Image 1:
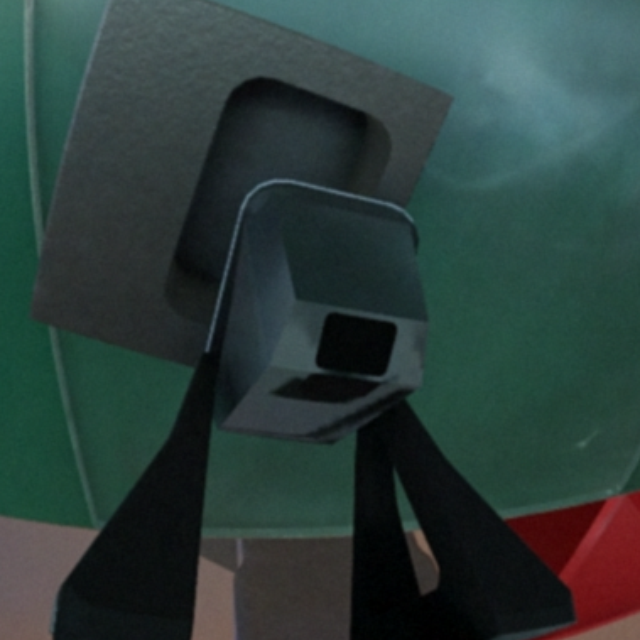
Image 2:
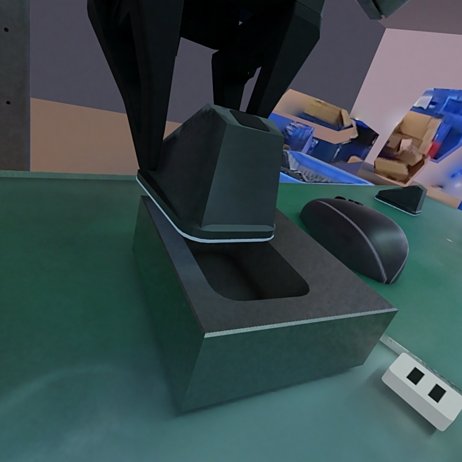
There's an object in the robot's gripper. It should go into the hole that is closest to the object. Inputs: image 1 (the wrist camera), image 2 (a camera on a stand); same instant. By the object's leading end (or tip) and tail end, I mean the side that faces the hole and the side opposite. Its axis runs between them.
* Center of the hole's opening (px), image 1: [274, 222]
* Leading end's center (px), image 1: [301, 313]
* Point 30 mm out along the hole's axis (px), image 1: [284, 274]
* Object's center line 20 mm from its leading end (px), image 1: [310, 359]
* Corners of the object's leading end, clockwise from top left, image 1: [250, 169], [424, 210], [341, 420], [195, 399]
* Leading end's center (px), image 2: [199, 206]
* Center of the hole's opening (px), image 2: [234, 247]
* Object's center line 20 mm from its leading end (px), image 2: [209, 164]
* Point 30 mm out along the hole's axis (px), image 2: [254, 185]
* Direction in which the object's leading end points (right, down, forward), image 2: [-0.26, 0.88, 0.39]
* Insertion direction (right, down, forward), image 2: [-0.27, 0.87, 0.42]
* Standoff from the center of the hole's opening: 10.8 mm
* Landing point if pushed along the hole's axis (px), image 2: [194, 226]
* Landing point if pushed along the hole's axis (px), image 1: [296, 294]
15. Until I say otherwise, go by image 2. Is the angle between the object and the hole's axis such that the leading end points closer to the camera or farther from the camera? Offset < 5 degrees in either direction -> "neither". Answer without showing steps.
neither
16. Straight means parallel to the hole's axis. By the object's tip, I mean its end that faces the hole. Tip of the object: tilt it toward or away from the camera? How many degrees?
Away, 2°
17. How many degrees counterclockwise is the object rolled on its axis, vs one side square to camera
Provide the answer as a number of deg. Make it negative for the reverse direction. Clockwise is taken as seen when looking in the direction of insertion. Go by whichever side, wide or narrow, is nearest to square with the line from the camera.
30
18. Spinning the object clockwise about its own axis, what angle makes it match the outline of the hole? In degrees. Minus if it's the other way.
6
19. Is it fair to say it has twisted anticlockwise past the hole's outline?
Yes
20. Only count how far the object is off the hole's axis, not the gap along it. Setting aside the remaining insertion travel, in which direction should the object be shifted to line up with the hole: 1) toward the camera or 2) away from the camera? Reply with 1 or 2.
1
